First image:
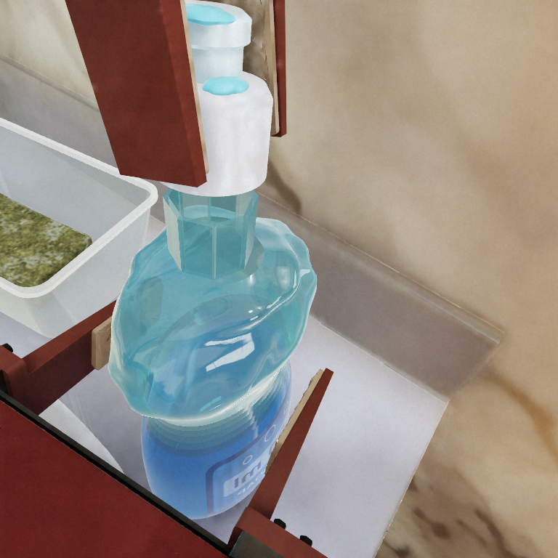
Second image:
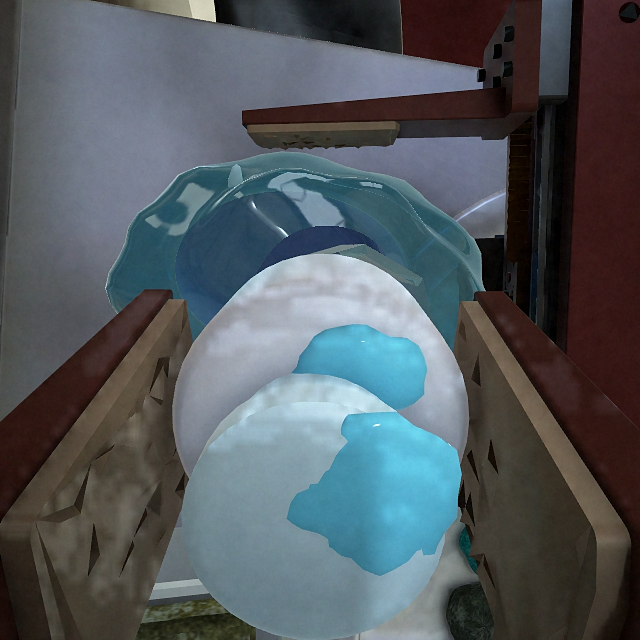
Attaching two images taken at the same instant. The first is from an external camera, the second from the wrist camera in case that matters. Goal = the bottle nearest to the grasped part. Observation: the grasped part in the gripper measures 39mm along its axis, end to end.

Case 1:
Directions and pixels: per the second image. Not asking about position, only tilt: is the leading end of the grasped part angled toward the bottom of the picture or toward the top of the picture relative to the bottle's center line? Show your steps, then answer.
Leading end at [322, 366]
30 mm back along its center line: [317, 468]
If it were straight, that would be at [370, 438]
The difference has a component of 29.3 px toward the bottom of the picture
At about 11.22 px/mm, that's 29.3 / 11.22 = 2.6 mm
Its tail end leans asin(2.6 / 30) = 5° that way, so its leading end points toward the top of the picture
=> Up
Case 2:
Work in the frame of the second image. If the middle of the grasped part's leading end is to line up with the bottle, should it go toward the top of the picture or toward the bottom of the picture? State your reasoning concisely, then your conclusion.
Leading end at [322, 366], bottle at [353, 333]
Gap along the axis ≈ 4.2 mm
Pushed straight on, it lands at [318, 360]
Its miss has a component of 26.6 px toward the bottom of the picture
Scale that way ≈ 6.82 px/mm
Offset = 26.6 / 6.82 = 3.9 mm
=> Up
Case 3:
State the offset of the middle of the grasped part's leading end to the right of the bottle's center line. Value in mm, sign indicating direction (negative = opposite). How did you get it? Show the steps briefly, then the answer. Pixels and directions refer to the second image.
Leading end at [322, 366], bottle at [353, 333]
Gap along the axis ≈ 4.2 mm
Pushed straight on, it lands at [318, 360]
Its miss has a component of 34.4 px to the left
Scale that way ≈ 6.83 px/mm
Offset = 34.4 / 6.83 = 5.0 mm
=> -5.0
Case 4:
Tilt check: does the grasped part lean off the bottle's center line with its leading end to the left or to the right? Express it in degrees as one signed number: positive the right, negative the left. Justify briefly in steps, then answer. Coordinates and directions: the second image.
Leading end at [322, 366]
30 mm back along its center line: [317, 468]
If it were straight, that would be at [370, 438]
The difference has a component of 51.9 px to the left
At about 11.5 px/mm, that's 51.9 / 11.5 = 4.5 mm
Its tail end leans asin(4.5 / 30) = 9° that way, so its leading end points to the right
=> 9
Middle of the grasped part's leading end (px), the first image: [210, 169]
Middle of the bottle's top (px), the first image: [211, 195]
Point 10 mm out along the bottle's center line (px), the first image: [211, 164]
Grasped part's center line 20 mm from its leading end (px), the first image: [211, 93]
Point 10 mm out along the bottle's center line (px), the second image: [368, 345]
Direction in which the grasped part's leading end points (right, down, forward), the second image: [0.02, -0.21, 0.98]
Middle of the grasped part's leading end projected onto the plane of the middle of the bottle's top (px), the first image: [210, 181]
